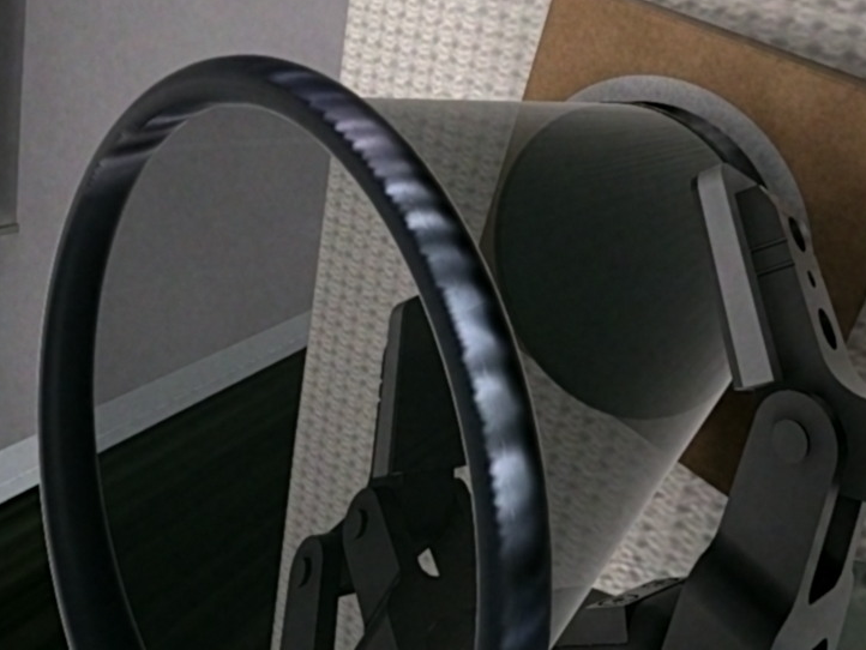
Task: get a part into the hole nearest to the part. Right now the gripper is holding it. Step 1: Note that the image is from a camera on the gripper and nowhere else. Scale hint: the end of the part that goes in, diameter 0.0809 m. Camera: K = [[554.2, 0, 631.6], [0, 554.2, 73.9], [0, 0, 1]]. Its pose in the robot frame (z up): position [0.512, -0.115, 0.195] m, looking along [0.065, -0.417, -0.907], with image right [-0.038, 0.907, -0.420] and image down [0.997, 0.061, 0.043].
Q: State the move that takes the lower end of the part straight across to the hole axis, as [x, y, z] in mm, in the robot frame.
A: [3.2, -2.8, 0.0]
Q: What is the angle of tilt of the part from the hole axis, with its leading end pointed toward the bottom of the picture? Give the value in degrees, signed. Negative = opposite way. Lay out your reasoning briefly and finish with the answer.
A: Leading end at (619, 252)
50 mm back along its center line: (492, 314)
If it were straight, that would be at (502, 342)
The difference has a component of 24.2 px toward the top of the picture
At about 5.2 px/mm, that's 24.2 / 5.2 = 4.7 mm
Its rear end leans asin(4.7 / 50) = 5° that way, so its leading end points toward the bottom of the picture
Answer: 5
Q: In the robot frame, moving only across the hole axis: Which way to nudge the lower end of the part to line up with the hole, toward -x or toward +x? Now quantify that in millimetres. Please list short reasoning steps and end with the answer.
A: Move to the right ≈ -3.0 mm, along [-0.04, 1.00, 0.00]
Move toward the bottom of the picture ≈ 3.1 mm, along [1.00, 0.04, 0.00]
x: -3.0 × -0.04 + 3.1 × 1.0 = 3.2 mm
Answer: 3.2 mm +x
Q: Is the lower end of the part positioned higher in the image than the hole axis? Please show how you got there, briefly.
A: Leading end at (619, 252), hole at (645, 234)
Gap along the axis ≈ 24.0 mm
Pushed straight in, it lands at (654, 226)
Its miss has a component of 9.7 px toward the top of the picture
Scale that way ≈ 3.19 px/mm
Offset = 9.7 / 3.19 = 3.0 mm
Answer: Yes
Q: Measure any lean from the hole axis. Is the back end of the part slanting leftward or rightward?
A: It slants leftward.
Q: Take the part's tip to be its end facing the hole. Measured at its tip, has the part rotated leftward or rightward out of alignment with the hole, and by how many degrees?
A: Rightward, 3°
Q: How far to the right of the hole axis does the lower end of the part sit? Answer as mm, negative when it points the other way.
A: 3.0
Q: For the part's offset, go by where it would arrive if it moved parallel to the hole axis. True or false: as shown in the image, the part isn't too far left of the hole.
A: True
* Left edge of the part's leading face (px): (502, 230)
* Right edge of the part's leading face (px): (770, 281)
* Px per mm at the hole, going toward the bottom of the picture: 3.2
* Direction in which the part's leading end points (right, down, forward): [0.46, 0.05, 0.89]
